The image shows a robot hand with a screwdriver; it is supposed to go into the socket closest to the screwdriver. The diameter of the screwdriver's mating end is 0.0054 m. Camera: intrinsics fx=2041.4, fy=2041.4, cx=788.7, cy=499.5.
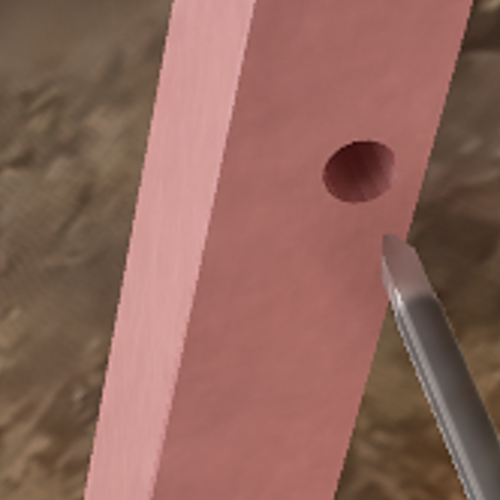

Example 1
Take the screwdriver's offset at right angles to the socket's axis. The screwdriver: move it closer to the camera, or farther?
Closer

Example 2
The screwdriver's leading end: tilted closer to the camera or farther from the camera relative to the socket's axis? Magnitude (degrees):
Closer, 1°
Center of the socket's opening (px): (360, 172)
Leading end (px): (386, 236)
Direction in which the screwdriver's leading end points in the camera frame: [-0.38, -0.71, 0.60]
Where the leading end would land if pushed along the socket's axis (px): (367, 193)
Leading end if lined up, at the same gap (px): (380, 215)
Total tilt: 2°
